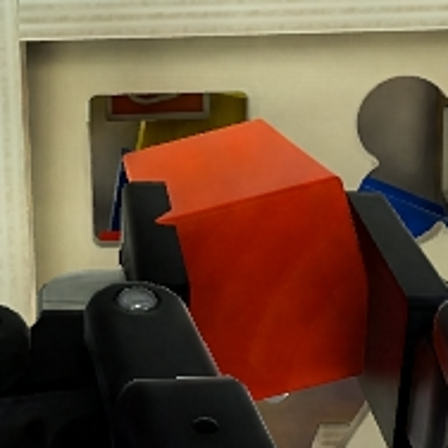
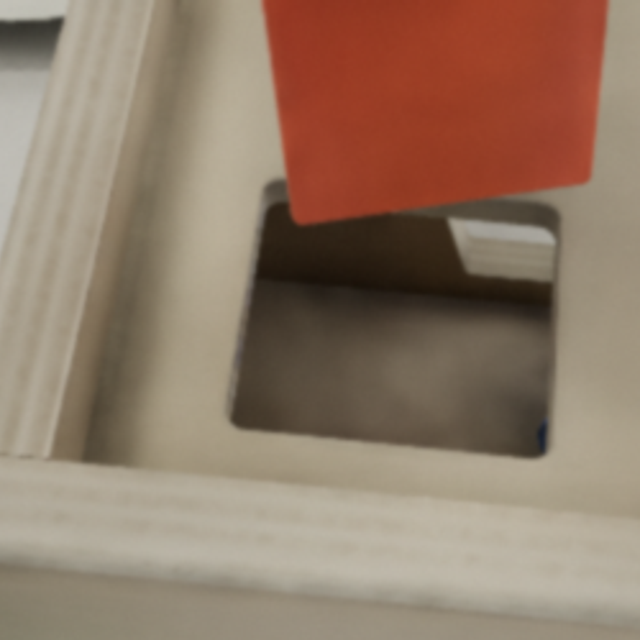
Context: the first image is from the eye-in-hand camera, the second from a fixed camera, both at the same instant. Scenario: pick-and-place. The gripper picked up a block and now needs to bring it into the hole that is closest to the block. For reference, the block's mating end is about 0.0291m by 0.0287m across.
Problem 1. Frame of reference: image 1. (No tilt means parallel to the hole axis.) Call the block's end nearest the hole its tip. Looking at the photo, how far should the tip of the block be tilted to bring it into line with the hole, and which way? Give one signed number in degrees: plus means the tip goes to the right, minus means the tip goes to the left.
4.2°
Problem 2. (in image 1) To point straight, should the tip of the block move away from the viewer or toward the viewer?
toward
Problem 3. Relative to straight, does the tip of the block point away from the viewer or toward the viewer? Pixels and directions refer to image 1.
away
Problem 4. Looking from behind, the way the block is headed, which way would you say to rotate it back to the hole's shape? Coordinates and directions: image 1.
Clockwise.
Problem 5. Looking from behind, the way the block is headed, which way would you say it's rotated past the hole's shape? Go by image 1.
Counterclockwise.
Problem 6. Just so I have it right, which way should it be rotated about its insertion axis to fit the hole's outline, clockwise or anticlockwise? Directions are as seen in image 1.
Clockwise
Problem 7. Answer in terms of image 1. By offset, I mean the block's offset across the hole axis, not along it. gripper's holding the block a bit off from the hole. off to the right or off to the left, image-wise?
to the right
